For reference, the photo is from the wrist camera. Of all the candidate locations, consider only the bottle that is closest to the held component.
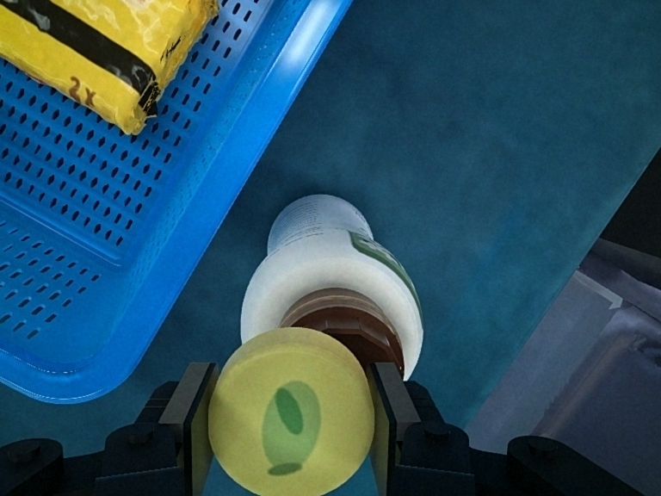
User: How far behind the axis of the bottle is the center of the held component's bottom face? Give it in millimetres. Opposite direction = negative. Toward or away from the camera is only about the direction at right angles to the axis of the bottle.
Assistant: 1
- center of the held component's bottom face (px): [293, 398]
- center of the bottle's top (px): [340, 388]
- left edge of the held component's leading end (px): [216, 402]
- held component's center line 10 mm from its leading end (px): [292, 416]
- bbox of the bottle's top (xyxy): [277, 327, 403, 446]
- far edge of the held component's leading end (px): [296, 469]
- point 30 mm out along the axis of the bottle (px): [349, 445]
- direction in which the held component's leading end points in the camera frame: [-0.04, -0.17, 0.98]
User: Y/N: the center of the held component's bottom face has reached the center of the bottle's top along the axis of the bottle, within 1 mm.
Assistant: no
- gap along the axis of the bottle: 4 mm
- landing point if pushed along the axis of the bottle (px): [293, 392]
